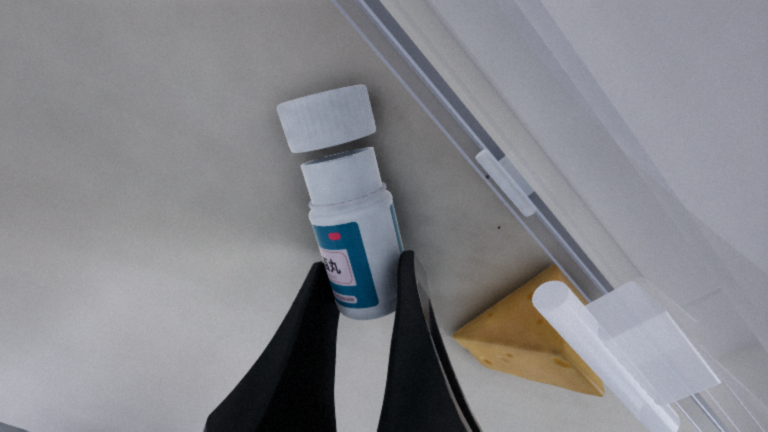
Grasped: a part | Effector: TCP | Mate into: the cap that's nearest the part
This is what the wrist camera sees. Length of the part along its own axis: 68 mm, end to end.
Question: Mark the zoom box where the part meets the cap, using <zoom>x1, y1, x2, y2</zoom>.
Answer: <zoom>210, 60, 440, 290</zoom>
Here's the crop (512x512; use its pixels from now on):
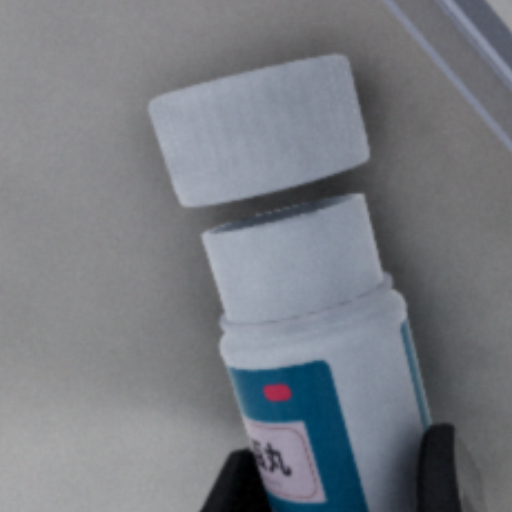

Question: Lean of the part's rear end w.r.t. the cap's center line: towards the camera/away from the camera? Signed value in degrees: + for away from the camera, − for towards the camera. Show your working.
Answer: Leading end at [283, 213]
50 mm back along its center line: [348, 452]
If it were straight, that would be at [349, 444]
The difference has a component of 8.5 px towards the camera
At about 2.3 px/mm, that's 8.5 / 2.3 = 3.7 mm
Its rear end leans asin(3.7 / 50) = 4° that way, so its leading end points away from the camera
So: -4

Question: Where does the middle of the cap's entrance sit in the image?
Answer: [276, 179]

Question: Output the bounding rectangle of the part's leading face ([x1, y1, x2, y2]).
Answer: [201, 193, 363, 235]

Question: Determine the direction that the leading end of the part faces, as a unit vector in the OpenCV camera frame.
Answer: [-0.22, -0.93, -0.29]

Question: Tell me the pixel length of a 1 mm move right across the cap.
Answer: 5.4

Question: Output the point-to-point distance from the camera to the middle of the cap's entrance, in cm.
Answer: 13.0 cm

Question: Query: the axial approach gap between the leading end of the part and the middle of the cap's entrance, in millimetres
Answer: 6.0

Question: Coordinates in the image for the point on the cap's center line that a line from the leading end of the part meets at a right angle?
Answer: [285, 211]

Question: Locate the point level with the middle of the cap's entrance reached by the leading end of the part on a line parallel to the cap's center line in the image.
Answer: [274, 181]
